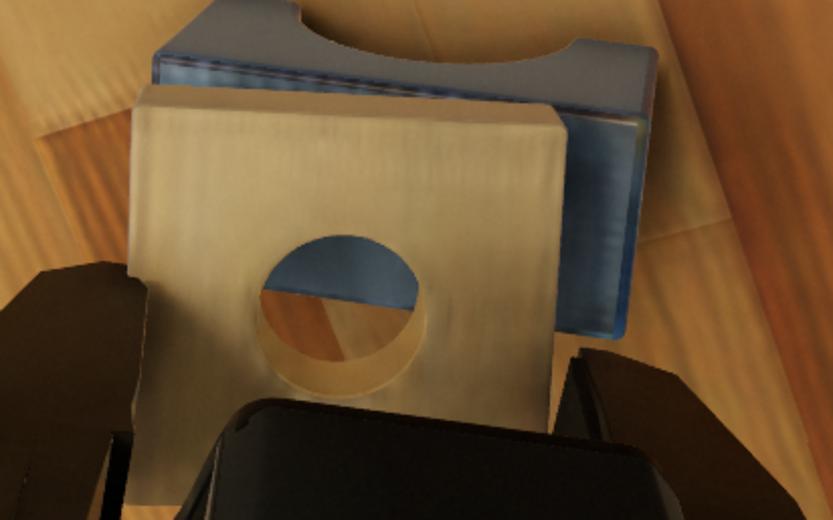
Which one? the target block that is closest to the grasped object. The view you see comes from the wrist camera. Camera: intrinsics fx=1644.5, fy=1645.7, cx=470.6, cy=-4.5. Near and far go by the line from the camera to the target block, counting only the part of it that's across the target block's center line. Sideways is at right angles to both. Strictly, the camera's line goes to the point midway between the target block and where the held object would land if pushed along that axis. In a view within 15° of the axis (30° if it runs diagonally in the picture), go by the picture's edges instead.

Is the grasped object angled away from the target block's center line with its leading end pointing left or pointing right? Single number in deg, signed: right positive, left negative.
-10
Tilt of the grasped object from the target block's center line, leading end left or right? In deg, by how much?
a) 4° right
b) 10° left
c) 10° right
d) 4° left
b
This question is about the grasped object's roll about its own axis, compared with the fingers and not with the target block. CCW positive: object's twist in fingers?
+7°
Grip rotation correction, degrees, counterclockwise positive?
-7°
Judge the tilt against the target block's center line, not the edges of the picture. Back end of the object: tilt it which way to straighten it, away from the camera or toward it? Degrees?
Away from the camera, 12°
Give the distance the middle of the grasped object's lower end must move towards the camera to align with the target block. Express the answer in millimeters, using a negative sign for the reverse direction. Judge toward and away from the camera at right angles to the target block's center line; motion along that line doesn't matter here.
0.4
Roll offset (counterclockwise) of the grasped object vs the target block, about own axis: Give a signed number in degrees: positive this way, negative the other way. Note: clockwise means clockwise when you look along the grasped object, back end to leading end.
1
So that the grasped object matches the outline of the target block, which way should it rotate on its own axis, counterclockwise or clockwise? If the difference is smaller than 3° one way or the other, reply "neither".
neither
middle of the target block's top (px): (387, 199)
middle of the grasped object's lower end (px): (341, 281)
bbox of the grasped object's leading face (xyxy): [129, 82, 556, 468]
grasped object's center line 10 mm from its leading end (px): (344, 313)
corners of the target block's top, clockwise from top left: (148, 50), (652, 115), (624, 347), (141, 276)
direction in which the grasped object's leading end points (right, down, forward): [-0.10, -0.16, 0.98]
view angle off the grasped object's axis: 19°
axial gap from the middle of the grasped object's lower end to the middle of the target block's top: 22.8 mm
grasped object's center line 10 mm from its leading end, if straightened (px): (319, 322)
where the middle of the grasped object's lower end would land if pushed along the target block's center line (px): (384, 201)
